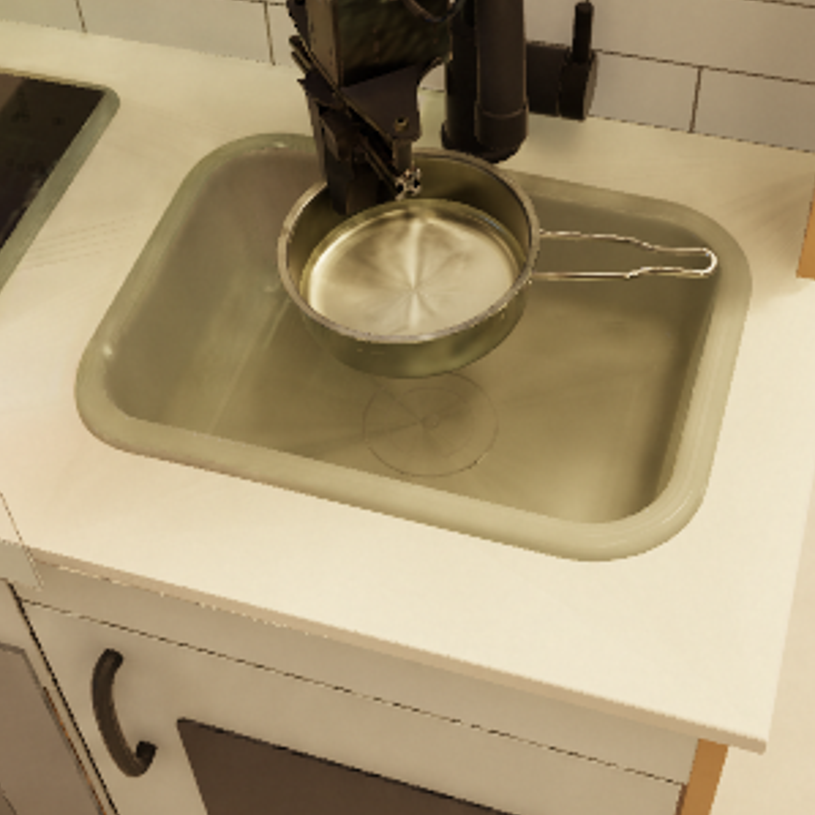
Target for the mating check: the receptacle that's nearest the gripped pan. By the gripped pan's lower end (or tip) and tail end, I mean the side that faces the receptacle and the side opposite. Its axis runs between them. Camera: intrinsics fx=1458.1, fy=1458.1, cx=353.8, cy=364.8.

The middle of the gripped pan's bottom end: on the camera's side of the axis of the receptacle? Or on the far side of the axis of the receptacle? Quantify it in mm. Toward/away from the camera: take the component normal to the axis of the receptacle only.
far side, 2.1 mm
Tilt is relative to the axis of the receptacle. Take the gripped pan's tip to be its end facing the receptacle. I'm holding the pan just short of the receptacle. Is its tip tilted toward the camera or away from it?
Away from the camera.
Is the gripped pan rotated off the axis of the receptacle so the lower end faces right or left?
right
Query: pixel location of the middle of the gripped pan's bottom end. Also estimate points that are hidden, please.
(414,291)
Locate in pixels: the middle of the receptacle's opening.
(416,310)
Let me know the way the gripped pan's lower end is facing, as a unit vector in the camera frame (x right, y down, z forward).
[0.13, 0.62, 0.78]
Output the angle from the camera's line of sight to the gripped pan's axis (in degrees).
41.4°
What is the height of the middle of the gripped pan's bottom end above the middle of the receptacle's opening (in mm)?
8.8 mm
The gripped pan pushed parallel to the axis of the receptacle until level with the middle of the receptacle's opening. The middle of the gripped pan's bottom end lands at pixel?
(415,307)
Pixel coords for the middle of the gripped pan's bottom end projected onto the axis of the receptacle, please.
(415,295)
